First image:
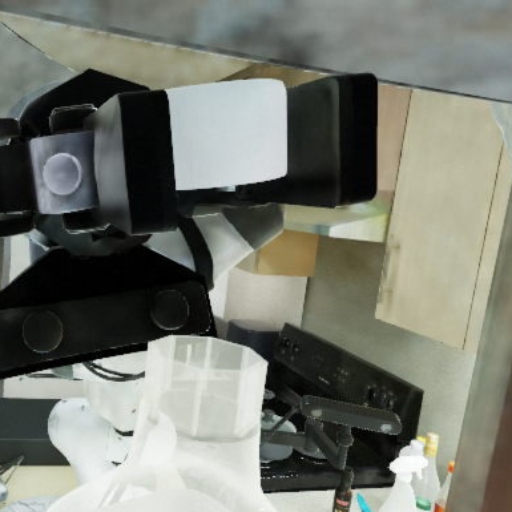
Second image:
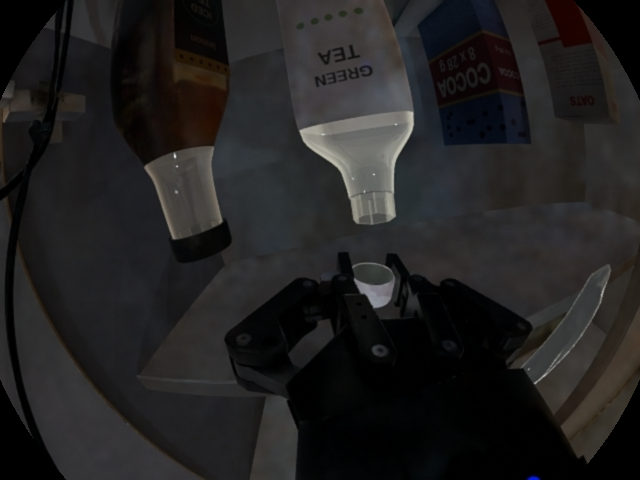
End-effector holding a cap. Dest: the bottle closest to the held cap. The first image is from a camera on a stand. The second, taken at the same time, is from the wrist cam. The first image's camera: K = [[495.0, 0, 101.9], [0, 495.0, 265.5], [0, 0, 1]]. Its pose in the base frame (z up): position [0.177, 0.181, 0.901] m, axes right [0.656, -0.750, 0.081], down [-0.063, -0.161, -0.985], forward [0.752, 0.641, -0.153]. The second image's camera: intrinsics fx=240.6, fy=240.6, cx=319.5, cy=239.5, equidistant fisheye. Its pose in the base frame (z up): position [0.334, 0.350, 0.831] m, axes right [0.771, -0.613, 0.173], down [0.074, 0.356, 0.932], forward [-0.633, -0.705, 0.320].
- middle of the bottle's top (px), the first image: [206, 351]
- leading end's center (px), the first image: [206, 180]
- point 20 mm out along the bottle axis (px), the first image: [217, 259]
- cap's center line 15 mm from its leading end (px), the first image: [201, 101]
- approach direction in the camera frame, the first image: [-0.08, 0.98, 0.15]
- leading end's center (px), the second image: [372, 273]
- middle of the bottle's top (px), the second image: [374, 218]
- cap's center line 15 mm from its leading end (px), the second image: [369, 292]
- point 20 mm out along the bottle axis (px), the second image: [377, 249]
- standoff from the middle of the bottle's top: 35.9 mm
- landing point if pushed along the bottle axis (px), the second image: [366, 219]
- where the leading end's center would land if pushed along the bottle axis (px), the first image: [186, 352]

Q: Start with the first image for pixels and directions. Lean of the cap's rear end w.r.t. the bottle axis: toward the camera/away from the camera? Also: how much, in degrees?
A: toward, 8°

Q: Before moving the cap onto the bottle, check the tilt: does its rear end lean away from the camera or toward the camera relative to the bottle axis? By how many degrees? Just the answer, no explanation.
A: toward, 8°

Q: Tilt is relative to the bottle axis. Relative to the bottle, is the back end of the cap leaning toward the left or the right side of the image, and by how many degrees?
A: Toward the left side, 9 degrees

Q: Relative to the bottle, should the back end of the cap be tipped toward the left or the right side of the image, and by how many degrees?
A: Toward the right side, 9 degrees

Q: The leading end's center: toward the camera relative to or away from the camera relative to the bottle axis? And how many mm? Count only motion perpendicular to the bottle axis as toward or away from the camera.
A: toward, 2.6 mm

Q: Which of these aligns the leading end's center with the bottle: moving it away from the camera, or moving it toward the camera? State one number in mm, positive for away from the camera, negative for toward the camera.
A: 2.6
